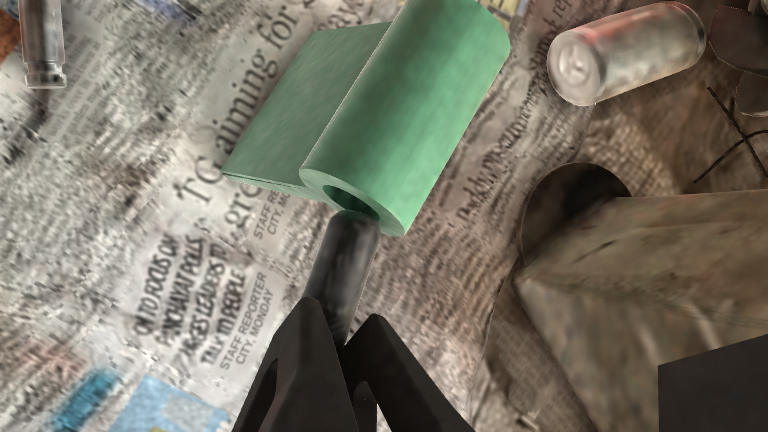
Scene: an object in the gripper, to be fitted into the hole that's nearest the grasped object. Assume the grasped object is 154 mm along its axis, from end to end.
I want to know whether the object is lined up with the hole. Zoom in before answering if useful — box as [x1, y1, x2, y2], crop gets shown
[280, 160, 460, 340]
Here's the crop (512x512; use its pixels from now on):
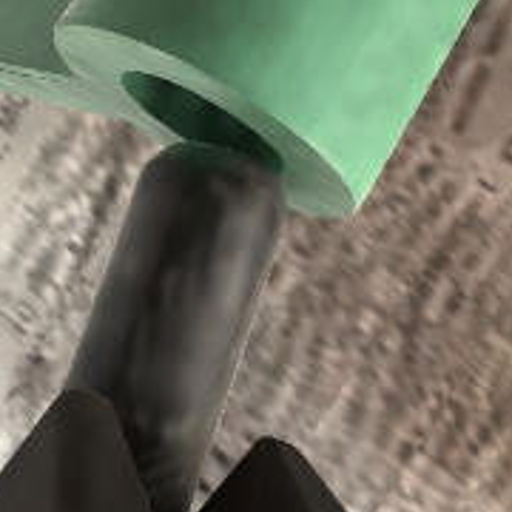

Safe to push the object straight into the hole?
No. Tilt the object's rear end 11 degrees left and 8 degrees away from the camera, pivoting on its leading end. Move the object 3.2 mm left and 4.5 mm toward the camera. Then slide it straight in.
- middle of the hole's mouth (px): (203, 124)
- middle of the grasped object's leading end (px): (223, 168)
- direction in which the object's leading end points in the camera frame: [0.30, -0.88, 0.36]
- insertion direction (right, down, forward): [0.49, -0.84, 0.25]
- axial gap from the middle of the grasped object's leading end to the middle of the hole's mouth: 1.2 mm
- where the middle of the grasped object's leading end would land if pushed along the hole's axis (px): (230, 156)
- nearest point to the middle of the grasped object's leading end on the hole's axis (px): (195, 137)
